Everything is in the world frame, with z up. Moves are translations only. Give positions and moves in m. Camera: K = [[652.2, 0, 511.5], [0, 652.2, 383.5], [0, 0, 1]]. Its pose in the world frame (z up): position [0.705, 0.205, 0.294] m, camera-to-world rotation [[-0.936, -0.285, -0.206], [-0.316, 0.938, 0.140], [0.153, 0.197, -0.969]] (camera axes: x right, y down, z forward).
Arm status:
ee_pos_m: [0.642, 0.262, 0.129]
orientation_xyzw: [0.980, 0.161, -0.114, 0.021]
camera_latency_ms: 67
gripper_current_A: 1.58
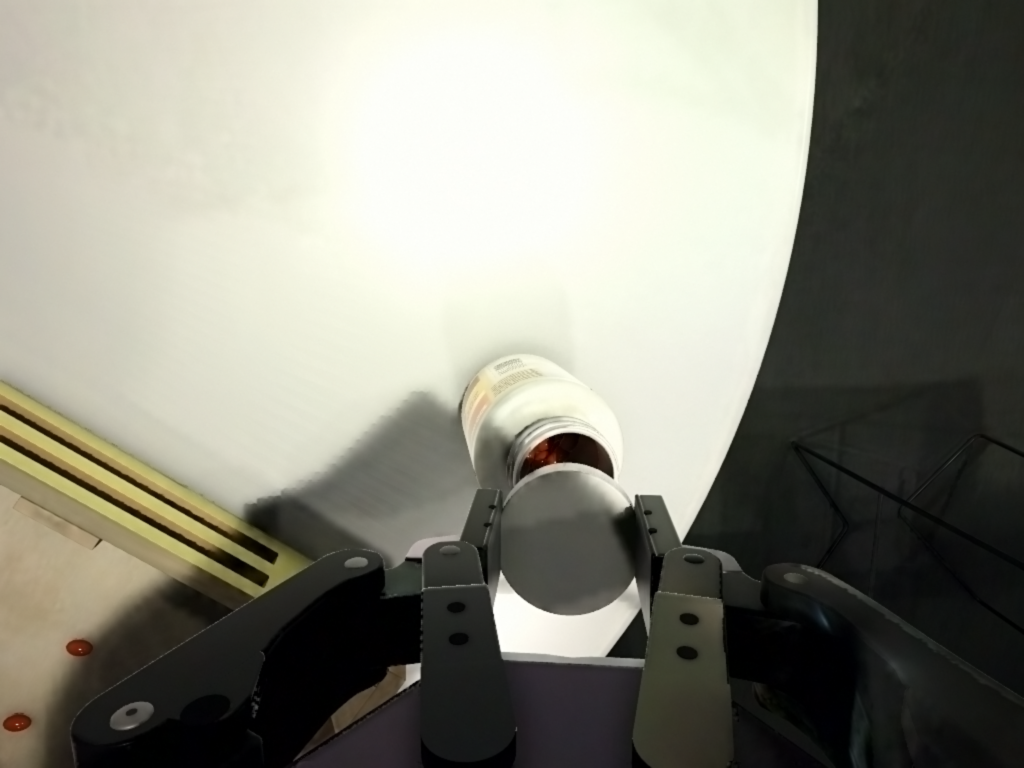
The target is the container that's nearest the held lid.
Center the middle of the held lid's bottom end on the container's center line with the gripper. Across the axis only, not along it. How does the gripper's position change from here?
[-0.005, -0.007, 0.000]
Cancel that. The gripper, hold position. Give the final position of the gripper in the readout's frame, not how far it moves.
[0.642, 0.262, 0.129]
